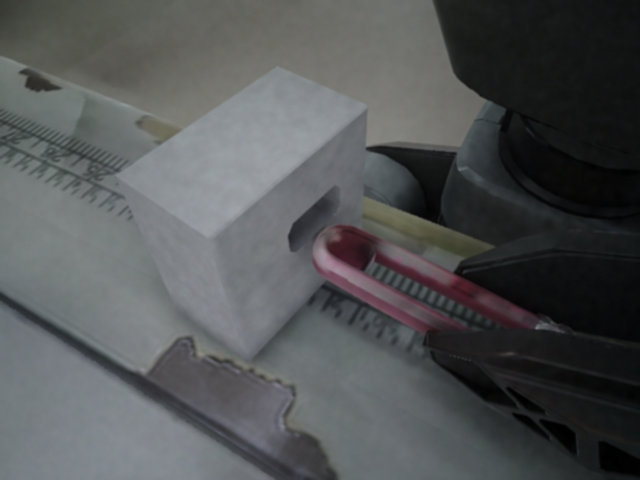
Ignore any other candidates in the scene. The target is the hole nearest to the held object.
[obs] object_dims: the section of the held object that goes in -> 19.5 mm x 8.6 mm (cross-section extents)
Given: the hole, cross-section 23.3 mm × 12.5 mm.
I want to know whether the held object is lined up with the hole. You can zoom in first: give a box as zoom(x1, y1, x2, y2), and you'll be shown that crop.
zoom(200, 150, 520, 470)
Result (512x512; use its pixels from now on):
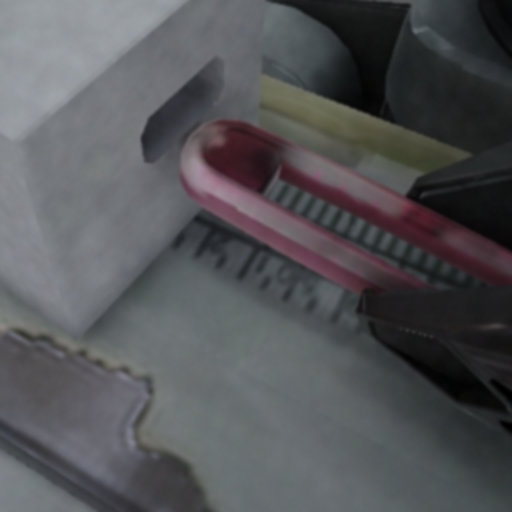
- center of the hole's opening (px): (184, 109)
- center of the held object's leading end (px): (189, 143)
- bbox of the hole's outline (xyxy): [140, 57, 224, 162]
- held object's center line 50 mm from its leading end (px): (447, 278)
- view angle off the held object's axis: 74°
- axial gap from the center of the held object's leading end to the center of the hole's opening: 2 mm
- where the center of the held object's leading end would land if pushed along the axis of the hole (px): (179, 137)
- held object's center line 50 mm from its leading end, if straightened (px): (439, 292)
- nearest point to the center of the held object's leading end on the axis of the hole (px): (194, 115)
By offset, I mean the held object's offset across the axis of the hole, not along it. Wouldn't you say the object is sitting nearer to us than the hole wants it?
No
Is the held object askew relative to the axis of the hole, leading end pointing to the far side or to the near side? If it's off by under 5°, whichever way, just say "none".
near side
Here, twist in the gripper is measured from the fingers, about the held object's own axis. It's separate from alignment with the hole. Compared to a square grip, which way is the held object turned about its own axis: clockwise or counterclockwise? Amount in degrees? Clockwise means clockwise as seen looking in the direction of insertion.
clockwise, 6°
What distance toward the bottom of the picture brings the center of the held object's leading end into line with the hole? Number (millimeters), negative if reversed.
-5
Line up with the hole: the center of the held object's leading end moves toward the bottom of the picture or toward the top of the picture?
up
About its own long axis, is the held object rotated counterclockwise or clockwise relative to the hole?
clockwise
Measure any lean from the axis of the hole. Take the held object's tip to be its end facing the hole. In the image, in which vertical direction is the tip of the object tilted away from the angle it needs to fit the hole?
Down
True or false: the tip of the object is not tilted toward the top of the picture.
True
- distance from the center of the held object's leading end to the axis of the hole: 6 mm
